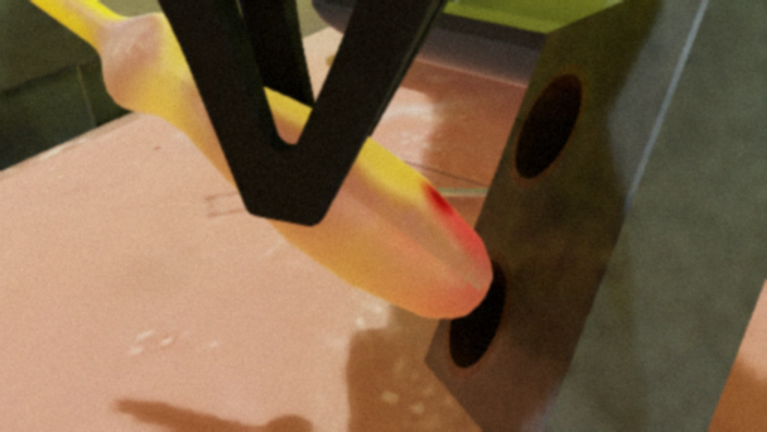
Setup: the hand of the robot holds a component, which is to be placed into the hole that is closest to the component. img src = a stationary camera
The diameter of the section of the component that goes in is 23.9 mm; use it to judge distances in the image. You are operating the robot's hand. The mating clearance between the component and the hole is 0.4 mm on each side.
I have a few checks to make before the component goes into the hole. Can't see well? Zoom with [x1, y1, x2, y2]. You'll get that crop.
[270, 142, 560, 432]
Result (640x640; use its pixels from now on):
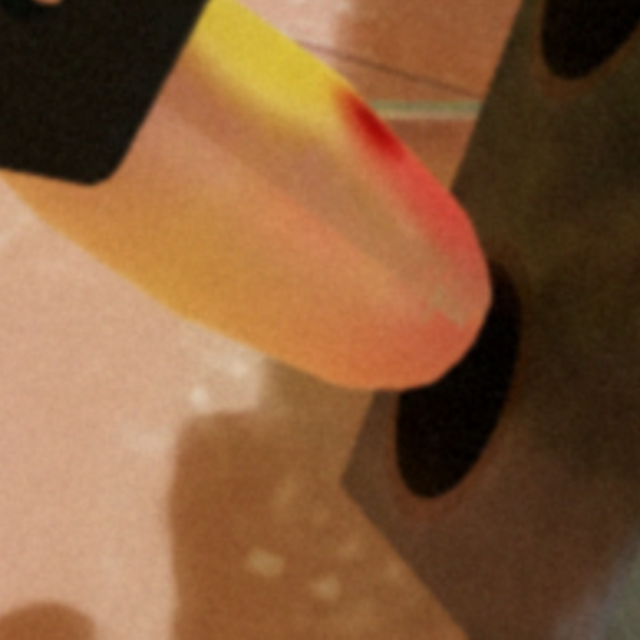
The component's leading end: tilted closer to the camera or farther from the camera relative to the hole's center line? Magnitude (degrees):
Closer, 8°
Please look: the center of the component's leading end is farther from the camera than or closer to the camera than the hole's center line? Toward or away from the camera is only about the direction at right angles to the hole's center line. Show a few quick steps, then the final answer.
Leading end at (465, 342), hole at (453, 376)
Gap along the axis ≈ 1.0 mm
Pushed straight in, it lands at (474, 346)
Its miss has a component of 10.5 px closer to the camera
Scale that way ≈ 4.32 px/mm
Offset = 10.5 / 4.32 = 2.4 mm
Final answer: Closer
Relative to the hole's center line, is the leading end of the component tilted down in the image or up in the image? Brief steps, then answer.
Leading end at (465, 342)
30 mm back along its center line: (217, 166)
If it were straight, that would be at (184, 243)
The difference has a component of 85.6 px up in the image
At about 10.56 px/mm, that's 85.6 / 10.56 = 8.1 mm
Its rear end leans asin(8.1 / 30) = 16° that way, so its leading end points down in the image
Final answer: Down
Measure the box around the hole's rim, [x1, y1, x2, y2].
[395, 259, 519, 499]
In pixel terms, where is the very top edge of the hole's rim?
(491, 259)
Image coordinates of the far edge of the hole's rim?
(408, 359)
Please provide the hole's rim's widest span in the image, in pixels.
248 px
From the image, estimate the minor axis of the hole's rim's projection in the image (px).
105 px
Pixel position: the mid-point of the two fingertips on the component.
(70, 123)
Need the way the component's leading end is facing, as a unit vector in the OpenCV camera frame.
[0.81, 0.58, 0.07]
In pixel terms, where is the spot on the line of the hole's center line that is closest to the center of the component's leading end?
(444, 373)
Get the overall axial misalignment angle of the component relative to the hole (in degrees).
17°
